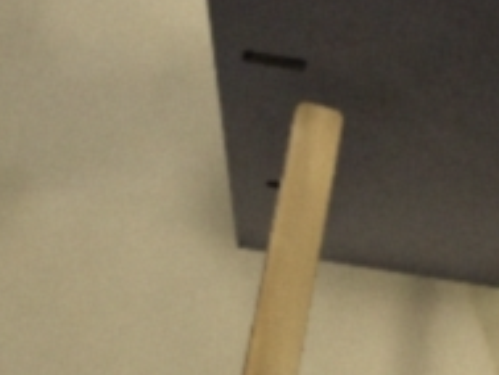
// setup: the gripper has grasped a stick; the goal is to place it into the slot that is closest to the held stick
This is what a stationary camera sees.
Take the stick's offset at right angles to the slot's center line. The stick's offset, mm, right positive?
5.7 mm
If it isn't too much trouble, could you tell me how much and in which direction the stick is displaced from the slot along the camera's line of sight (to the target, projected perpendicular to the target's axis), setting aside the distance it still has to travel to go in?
1.2 mm away from the camera
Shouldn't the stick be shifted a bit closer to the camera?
Yes
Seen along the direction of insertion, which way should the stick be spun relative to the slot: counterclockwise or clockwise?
It should be spun counterclockwise.
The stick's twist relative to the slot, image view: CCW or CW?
CW
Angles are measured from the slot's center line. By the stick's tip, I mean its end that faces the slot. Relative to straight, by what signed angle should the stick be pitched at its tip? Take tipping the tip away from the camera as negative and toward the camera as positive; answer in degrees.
+4°
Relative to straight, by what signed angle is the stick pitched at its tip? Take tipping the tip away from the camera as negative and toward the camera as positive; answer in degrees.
-4°
